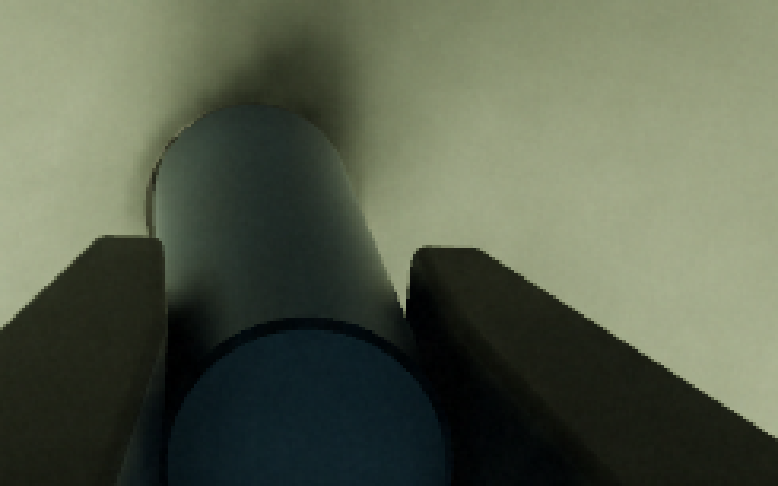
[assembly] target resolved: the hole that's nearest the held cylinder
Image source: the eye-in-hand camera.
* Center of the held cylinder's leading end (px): (251, 196)
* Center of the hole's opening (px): (247, 208)
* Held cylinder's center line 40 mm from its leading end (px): (291, 393)
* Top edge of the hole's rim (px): (247, 106)
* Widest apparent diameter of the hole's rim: 204 px
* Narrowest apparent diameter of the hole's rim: 200 px
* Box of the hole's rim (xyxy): [145, 107, 348, 310]
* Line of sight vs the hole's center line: 10.7 degrees
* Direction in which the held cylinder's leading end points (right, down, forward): [0.00, -0.09, 1.00]

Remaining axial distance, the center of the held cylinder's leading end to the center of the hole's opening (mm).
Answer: Unclear when looking along the axis: roughly 0 to 12 mm. A side view would help.
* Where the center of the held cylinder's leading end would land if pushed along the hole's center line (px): (249, 185)

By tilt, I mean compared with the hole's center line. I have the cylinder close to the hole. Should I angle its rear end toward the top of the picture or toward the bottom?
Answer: Top

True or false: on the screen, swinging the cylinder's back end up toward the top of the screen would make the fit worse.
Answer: False

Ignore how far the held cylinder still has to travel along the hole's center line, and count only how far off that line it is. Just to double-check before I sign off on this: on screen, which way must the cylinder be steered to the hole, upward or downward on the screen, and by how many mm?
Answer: Downward, 2 mm

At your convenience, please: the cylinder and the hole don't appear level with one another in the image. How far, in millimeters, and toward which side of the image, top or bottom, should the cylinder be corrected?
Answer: Toward the bottom, 2 mm

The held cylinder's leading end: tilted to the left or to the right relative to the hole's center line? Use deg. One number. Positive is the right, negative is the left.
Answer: -2.2
